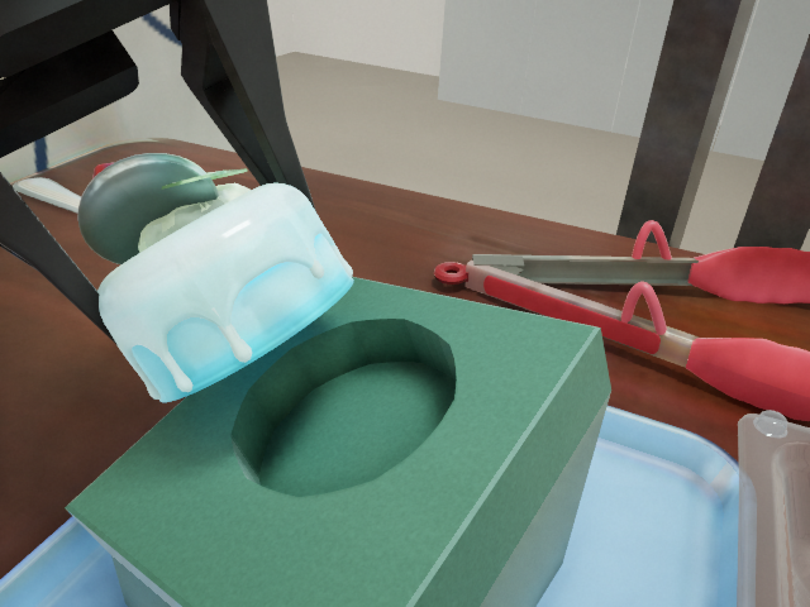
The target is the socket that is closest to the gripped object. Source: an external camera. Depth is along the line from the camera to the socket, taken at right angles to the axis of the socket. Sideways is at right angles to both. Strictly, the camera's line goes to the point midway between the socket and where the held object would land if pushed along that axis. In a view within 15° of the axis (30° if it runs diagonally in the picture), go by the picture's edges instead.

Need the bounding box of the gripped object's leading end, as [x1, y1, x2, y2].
[160, 278, 354, 403]

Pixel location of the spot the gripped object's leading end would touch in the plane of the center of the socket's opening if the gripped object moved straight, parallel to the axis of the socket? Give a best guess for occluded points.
[281, 376]

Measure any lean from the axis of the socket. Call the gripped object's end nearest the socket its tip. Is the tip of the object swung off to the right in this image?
Yes.

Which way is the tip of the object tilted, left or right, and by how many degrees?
Right, 4 degrees

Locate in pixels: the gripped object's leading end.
[258, 336]

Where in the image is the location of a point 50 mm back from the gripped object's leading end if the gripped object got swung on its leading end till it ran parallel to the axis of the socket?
[177, 192]

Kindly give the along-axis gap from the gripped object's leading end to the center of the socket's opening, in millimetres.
17.2 mm

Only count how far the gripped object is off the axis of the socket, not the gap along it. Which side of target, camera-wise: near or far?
Far.

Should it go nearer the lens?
Yes

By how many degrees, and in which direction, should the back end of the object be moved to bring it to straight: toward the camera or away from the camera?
23°, toward the camera

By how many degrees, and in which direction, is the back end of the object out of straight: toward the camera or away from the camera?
23°, away from the camera

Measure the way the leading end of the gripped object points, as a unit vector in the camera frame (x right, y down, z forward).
[0.49, 0.84, 0.22]

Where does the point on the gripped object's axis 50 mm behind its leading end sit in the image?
[163, 190]

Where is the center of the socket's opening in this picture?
[342, 395]
